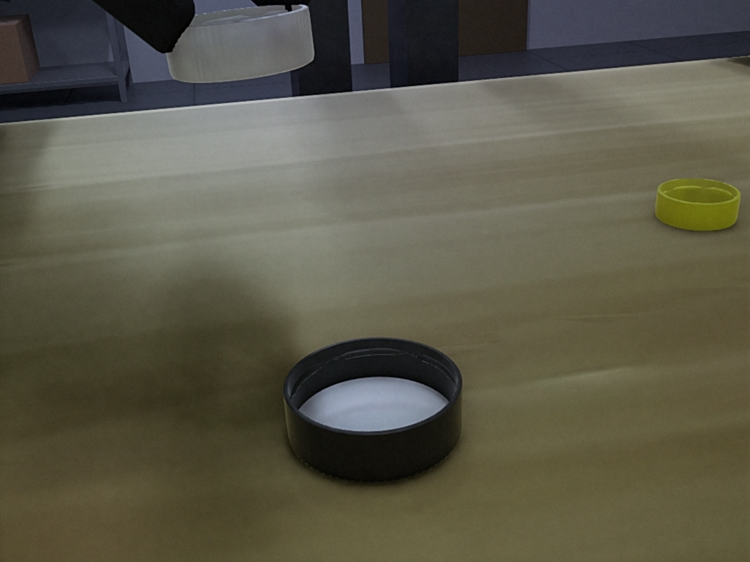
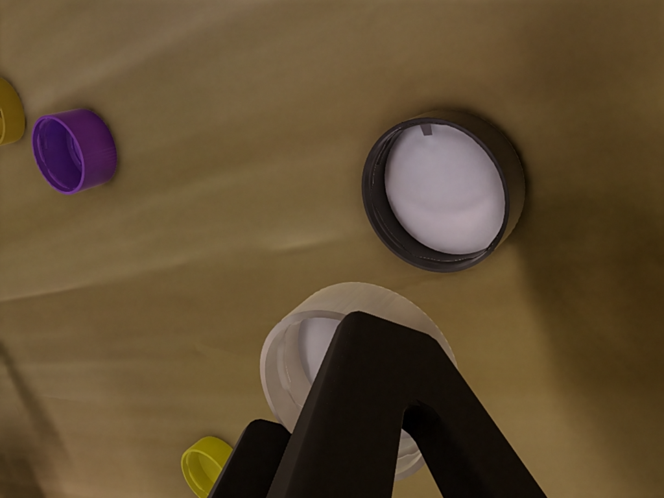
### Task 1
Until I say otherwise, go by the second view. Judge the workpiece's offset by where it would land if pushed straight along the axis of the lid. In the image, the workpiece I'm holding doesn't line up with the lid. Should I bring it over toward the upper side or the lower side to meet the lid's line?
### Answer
upper
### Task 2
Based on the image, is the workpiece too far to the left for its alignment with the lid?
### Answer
No
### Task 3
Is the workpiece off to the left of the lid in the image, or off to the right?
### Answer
It's off to the right.
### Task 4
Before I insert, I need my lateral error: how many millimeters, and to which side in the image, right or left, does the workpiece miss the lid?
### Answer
24.4 mm, right
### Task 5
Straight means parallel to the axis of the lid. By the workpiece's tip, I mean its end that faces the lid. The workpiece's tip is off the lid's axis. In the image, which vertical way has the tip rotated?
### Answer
Up
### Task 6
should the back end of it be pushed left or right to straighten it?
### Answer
left
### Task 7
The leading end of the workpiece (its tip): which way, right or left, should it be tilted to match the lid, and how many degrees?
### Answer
Right, 4°
